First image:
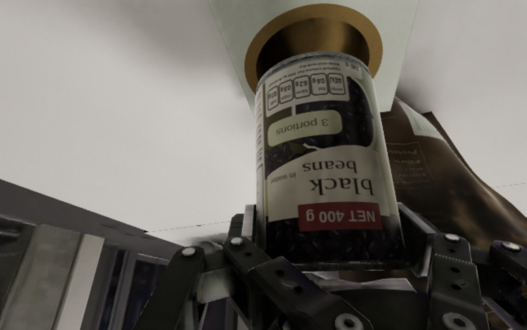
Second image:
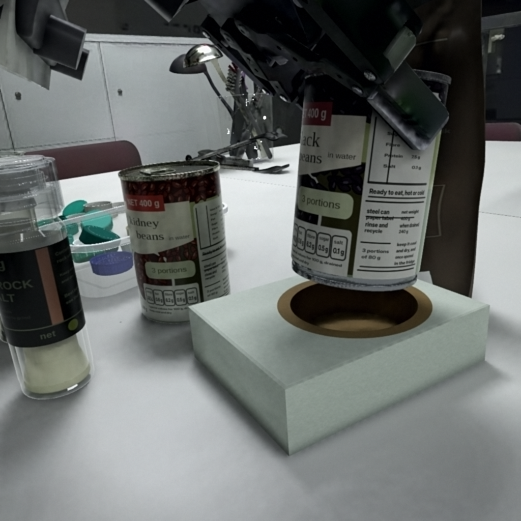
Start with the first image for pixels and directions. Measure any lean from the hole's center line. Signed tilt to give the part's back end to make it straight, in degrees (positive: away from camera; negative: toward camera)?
-9°
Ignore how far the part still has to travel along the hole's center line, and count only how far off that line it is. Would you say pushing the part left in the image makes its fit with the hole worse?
Yes
